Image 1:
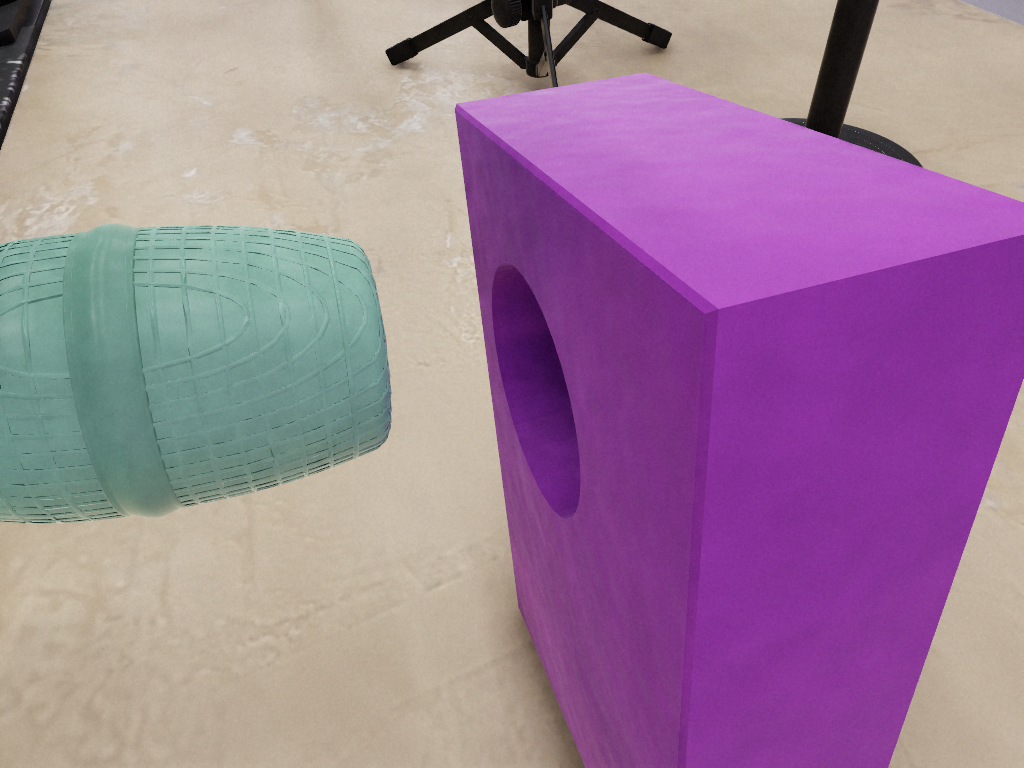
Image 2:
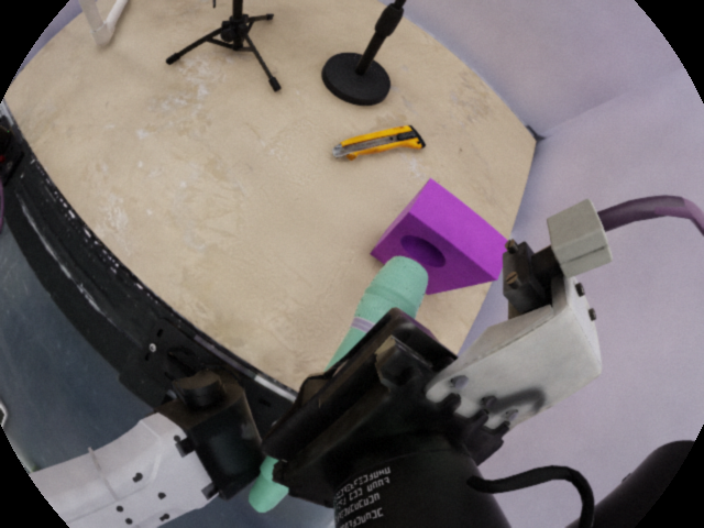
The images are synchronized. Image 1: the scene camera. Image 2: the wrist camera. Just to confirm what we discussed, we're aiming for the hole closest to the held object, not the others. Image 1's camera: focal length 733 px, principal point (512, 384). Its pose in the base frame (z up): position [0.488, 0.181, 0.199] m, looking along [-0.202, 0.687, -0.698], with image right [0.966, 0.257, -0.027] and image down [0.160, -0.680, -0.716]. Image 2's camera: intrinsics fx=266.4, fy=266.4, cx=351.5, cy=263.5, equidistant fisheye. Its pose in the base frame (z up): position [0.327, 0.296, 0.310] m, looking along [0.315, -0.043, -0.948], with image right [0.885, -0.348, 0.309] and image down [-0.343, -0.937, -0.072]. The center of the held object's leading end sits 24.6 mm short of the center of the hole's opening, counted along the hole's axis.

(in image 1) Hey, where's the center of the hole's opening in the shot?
(530, 391)
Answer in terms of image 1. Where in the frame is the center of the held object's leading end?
(379, 343)
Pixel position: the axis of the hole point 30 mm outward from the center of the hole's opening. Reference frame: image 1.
(369, 432)
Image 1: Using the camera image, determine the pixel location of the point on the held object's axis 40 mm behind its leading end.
(125, 373)
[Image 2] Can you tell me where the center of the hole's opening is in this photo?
(422, 252)
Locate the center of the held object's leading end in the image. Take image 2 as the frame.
(410, 267)
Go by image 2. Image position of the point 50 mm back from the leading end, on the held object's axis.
(382, 317)
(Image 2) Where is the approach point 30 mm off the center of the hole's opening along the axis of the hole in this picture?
(407, 278)
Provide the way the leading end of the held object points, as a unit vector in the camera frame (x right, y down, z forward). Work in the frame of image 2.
[0.52, -0.78, 0.36]
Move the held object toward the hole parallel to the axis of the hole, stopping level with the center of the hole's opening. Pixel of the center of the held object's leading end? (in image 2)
(423, 244)
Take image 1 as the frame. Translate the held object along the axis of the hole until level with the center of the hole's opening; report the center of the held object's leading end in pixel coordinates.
(514, 311)
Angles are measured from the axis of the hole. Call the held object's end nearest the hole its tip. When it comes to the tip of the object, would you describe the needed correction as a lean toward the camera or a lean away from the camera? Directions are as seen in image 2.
Toward
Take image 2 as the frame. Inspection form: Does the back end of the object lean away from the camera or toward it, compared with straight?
The back end leans 7° toward the camera.
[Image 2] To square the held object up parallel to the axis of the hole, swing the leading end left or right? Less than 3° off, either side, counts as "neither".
neither
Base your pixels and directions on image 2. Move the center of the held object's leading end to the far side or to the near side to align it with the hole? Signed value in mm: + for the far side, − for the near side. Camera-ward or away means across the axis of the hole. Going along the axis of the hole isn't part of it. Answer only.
14.7
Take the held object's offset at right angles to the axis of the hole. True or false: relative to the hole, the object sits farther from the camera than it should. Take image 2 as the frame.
False
